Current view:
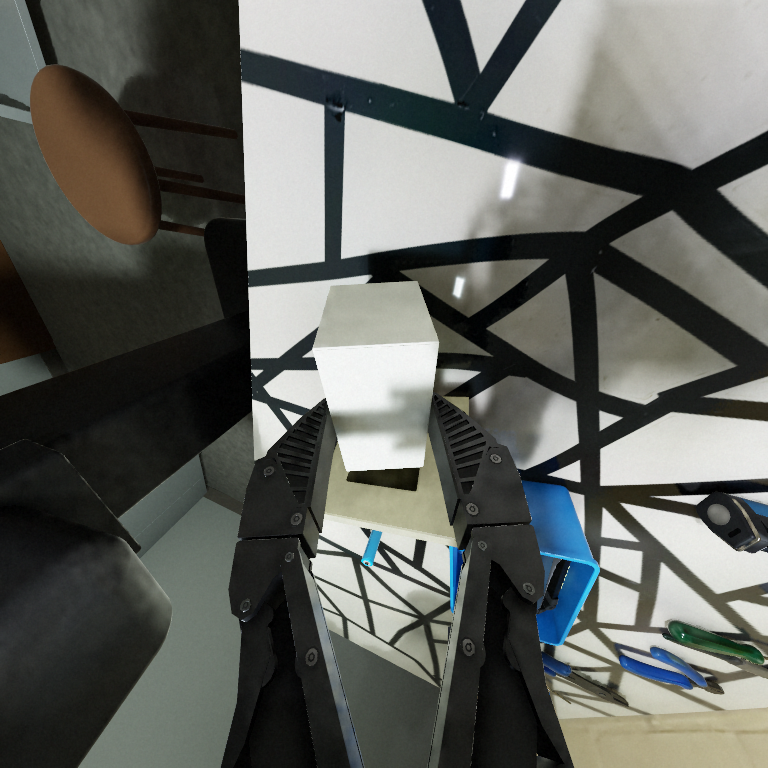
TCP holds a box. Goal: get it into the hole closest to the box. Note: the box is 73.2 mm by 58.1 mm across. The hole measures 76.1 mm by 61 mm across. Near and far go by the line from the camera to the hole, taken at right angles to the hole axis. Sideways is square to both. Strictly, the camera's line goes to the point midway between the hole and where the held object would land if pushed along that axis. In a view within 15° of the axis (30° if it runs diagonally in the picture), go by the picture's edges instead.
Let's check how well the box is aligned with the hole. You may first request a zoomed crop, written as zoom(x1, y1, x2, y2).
zoom(250, 260, 570, 580)
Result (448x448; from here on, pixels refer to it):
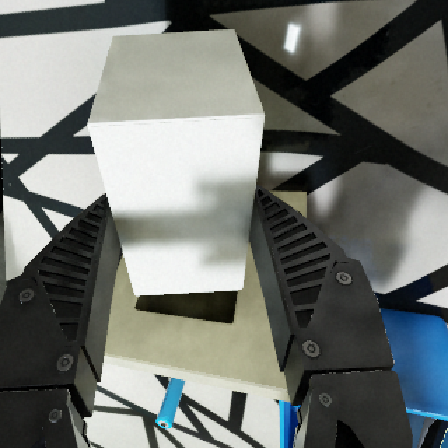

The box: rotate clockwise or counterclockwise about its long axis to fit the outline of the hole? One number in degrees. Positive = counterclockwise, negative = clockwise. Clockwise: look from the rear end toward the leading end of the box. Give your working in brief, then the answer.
Across its leading end, its midline runs from [138, 241] to [233, 235]
Matched to the hole, that would run from [141, 230] to [233, 246]
So it's rolled about 16° counterclockwise
Answer: -16

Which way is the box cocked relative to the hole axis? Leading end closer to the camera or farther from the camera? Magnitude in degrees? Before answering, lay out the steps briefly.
Leading end at [186, 238]
50 mm back along its center line: [182, 179]
If it were straight, that would be at [161, 188]
The difference has a component of 1.0 px farther from the camera
At about 1.44 px/mm, that's 1.0 / 1.44 = 0.7 mm
Its rear end leans asin(0.7 / 50) = 1° that way, so its leading end points closer to the camera
Answer: 1° closer

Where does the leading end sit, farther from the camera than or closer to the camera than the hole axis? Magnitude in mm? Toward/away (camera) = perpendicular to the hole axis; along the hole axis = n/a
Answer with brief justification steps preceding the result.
Leading end at [186, 238], hole at [194, 257]
Gap along the axis ≈ 19.8 mm
Pushed straight in, it lands at [193, 253]
Its miss has a component of 3.4 px farther from the camera
Scale that way ≈ 1.35 px/mm
Offset = 3.4 / 1.35 = 2.5 mm
Answer: 2.5 mm farther

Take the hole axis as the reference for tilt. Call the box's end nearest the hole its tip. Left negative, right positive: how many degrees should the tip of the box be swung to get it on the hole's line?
13°

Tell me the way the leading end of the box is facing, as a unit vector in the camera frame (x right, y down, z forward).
[0.04, 0.73, 0.68]

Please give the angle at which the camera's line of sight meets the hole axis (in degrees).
31
